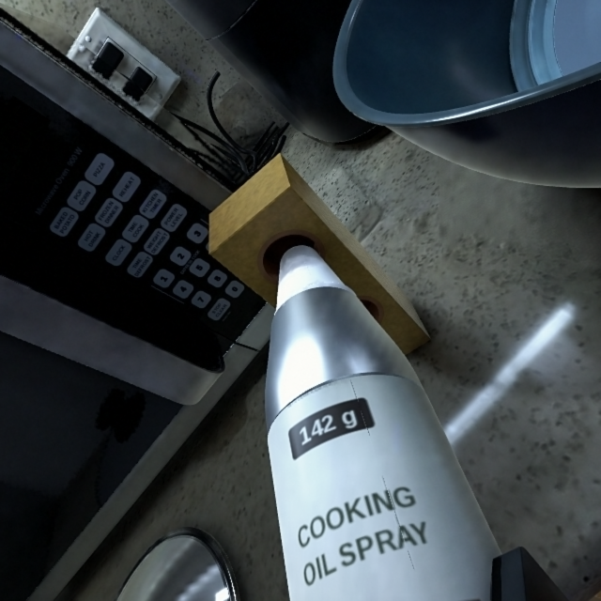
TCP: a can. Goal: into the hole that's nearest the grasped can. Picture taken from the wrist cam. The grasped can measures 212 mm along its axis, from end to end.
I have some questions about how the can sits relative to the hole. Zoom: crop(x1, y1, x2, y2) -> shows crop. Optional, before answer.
crop(170, 180, 410, 420)
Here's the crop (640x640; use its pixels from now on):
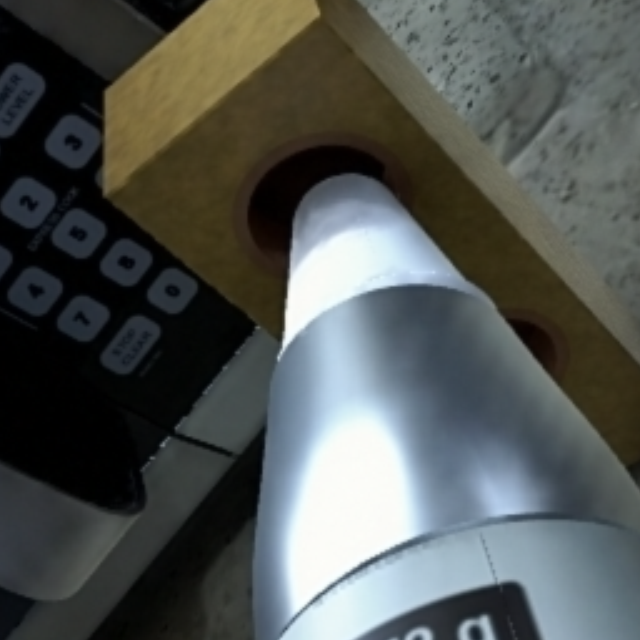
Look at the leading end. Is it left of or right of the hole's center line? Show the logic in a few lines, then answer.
Leading end at (342, 208), hole at (323, 211)
Gap along the axis ≈ 3.6 mm
Pushed straight in, it lands at (339, 196)
Its miss has a component of 19.3 px right
Scale that way ≈ 5.58 px/mm
Offset = 19.3 / 5.58 = 3.5 mm
=> right
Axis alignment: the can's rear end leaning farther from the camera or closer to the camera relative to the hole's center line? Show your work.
Leading end at (342, 208)
50 mm back along its center line: (403, 412)
If it were straight, that would be at (394, 399)
The difference has a component of 15.3 px farther from the camera
At about 4.97 px/mm, that's 15.3 / 4.97 = 3.1 mm
Its rear end leans asin(3.1 / 50) = 4° that way, so its leading end points closer to the camera
=> farther
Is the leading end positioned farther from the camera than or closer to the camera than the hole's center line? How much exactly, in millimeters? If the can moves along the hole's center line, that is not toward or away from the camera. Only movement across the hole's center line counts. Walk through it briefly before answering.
Leading end at (342, 208), hole at (323, 211)
Gap along the axis ≈ 3.6 mm
Pushed straight in, it lands at (339, 196)
Its miss has a component of 9.5 px closer to the camera
Scale that way ≈ 4.65 px/mm
Offset = 9.5 / 4.65 = 2.0 mm
=> 2.0 mm closer
